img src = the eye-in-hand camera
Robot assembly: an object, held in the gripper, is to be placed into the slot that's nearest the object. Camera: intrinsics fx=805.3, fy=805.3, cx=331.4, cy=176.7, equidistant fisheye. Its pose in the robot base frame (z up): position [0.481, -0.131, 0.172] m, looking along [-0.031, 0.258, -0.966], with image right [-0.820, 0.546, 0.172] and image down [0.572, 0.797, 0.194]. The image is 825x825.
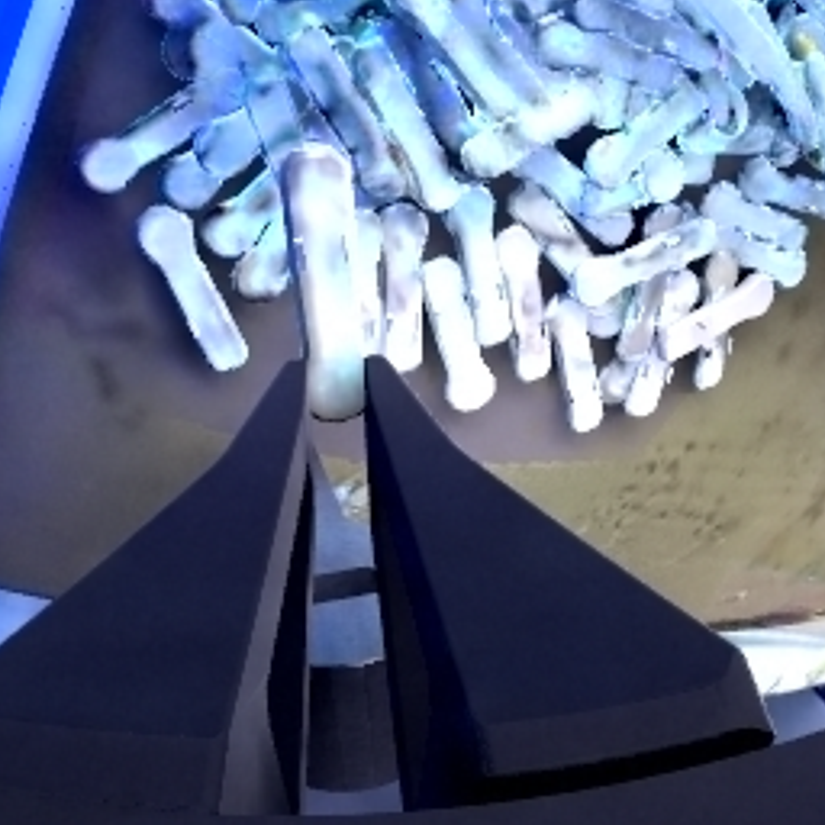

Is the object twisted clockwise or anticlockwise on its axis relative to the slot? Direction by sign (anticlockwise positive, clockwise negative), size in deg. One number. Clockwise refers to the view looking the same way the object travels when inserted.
-2
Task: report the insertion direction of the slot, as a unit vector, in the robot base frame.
[0.48, 0.88, 0.00]
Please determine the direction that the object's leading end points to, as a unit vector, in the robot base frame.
[0.47, 0.88, 0.01]
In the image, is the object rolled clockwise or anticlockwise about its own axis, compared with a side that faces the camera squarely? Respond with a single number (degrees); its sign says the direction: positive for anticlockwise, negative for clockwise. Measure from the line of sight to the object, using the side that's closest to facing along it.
+6
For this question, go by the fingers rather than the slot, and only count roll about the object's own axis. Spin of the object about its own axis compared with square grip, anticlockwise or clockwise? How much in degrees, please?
Anticlockwise, 8°
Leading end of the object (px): (340, 420)
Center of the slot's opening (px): (331, 586)
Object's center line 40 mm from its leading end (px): (312, 154)
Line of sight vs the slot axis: 49°
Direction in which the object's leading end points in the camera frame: [0.10, 0.98, 0.20]
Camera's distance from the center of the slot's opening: 13.9 cm
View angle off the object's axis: 61°
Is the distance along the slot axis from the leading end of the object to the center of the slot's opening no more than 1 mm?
No
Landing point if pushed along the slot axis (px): (356, 582)
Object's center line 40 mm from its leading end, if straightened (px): (314, 155)
